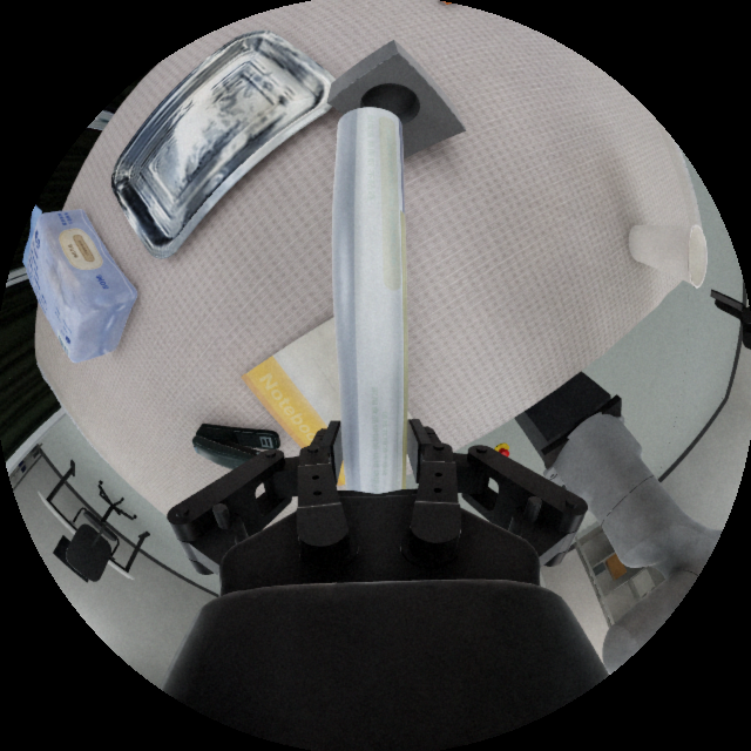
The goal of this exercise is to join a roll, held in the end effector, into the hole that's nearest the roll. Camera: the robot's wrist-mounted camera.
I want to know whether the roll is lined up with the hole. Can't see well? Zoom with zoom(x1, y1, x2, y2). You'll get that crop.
zoom(190, 0, 530, 340)
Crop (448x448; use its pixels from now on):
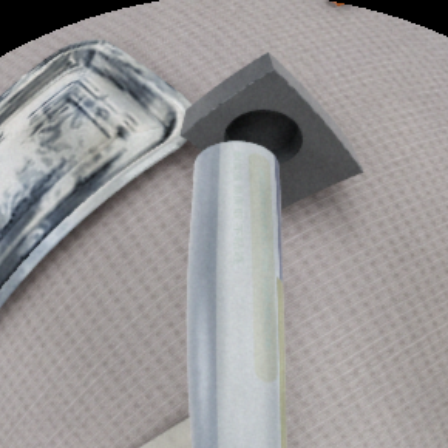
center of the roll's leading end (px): [236, 165]
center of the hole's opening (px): [263, 139]
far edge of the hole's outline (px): [264, 167]
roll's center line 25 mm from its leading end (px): [236, 202]
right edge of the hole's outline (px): [302, 140]
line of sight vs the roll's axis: 47 degrees
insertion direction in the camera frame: [-0.02, -1.00, 0.04]
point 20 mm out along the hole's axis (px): [265, 157]
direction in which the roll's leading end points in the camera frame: [-0.02, -0.98, -0.19]
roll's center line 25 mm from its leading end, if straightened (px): [236, 193]
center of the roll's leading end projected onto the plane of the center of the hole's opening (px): [235, 140]
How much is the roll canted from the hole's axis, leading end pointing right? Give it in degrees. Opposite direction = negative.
1
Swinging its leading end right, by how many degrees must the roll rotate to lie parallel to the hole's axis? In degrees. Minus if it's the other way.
-1
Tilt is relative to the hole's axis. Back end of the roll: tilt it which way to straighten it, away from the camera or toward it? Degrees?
Toward the camera, 14°
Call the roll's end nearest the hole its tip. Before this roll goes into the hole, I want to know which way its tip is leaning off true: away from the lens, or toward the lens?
Toward the lens
